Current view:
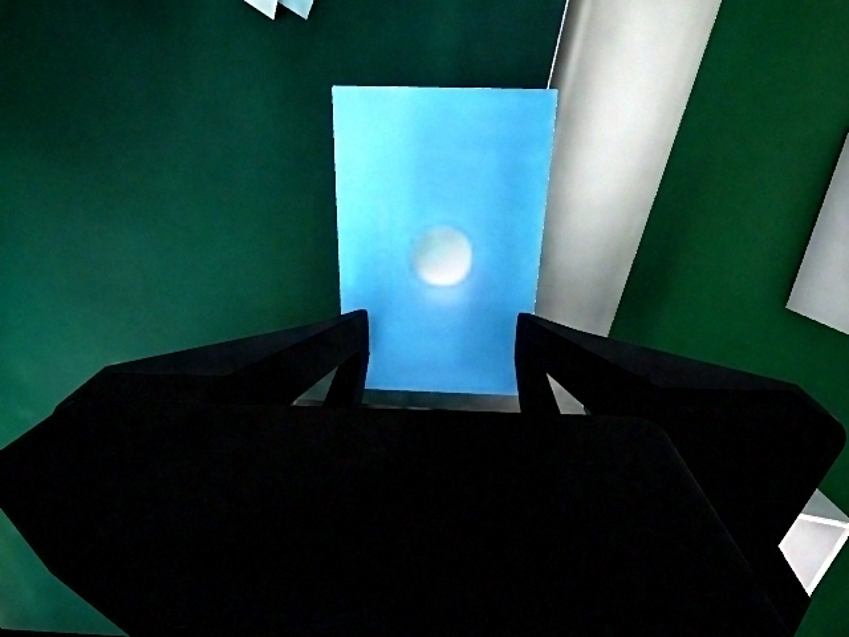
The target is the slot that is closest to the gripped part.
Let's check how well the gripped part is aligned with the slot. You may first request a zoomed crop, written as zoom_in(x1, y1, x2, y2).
zoom_in(190, 60, 670, 540)
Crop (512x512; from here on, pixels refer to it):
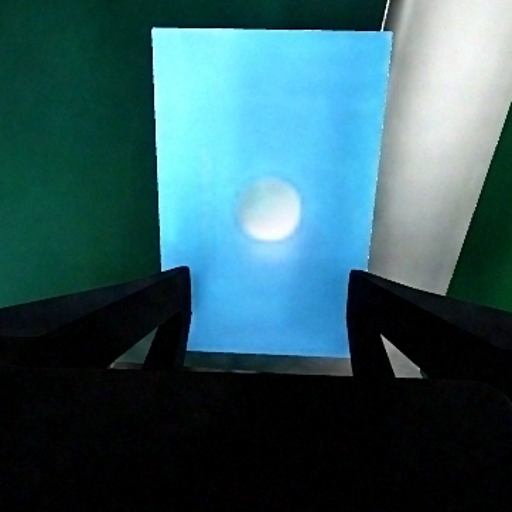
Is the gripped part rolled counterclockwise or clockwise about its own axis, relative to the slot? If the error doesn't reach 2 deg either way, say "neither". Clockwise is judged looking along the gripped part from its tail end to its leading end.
Counterclockwise
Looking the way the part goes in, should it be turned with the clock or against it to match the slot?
With it
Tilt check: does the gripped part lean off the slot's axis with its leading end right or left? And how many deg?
Left, 0.9 deg
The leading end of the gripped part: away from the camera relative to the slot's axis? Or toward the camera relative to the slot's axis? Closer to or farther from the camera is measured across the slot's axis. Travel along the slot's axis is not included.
Toward
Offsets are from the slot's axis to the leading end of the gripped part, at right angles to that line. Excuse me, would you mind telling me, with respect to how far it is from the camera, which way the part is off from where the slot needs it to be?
Too near the camera
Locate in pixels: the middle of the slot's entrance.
[202, 370]
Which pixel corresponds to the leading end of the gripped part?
[260, 353]
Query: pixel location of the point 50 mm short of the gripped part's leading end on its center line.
[266, 183]
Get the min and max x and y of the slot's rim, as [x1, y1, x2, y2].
[109, 361, 298, 380]
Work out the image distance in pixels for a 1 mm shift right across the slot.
3.2
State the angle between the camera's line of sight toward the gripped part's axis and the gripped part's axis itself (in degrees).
62.4 deg
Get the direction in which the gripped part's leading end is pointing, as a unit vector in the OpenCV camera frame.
[-0.02, 0.95, 0.31]
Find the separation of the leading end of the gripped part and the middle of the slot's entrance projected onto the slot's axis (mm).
8.7 mm
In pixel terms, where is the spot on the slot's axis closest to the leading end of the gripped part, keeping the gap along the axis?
[202, 345]
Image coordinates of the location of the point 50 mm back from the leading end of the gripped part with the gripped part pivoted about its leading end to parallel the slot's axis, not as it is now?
[263, 183]
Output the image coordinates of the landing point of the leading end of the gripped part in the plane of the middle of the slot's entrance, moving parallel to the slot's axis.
[259, 378]
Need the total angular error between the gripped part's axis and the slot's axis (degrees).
1.6 deg
